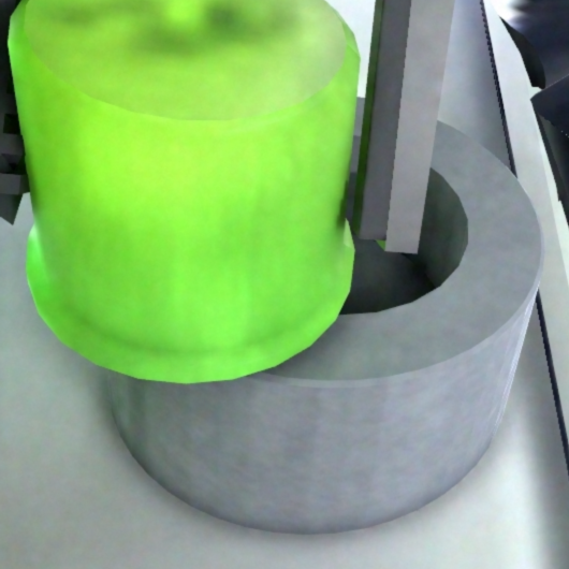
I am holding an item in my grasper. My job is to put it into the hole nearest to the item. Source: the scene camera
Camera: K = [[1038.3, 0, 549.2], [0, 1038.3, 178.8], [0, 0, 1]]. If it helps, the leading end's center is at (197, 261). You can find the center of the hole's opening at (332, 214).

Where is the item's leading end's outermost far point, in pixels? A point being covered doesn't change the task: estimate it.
(210, 158)
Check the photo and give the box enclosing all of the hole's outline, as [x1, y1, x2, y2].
[186, 132, 468, 315]
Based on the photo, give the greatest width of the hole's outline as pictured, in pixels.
283 px
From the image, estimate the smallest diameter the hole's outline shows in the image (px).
181 px
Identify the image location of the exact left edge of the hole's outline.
(185, 208)
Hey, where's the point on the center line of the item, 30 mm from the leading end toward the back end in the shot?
(207, 62)
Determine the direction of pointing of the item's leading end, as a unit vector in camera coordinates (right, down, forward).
[-0.25, 0.73, 0.64]
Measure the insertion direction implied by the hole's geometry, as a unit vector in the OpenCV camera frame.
[-0.20, 0.77, 0.60]
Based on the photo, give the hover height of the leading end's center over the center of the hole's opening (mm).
3.5 mm
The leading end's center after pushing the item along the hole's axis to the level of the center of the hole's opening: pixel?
(197, 282)
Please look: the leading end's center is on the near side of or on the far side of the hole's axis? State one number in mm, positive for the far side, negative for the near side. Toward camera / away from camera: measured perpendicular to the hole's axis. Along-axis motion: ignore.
-13.7
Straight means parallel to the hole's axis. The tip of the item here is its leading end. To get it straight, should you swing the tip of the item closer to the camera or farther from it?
closer
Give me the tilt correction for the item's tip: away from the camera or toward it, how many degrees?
Toward the camera, 4°
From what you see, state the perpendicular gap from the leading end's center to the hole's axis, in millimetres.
21.3 mm
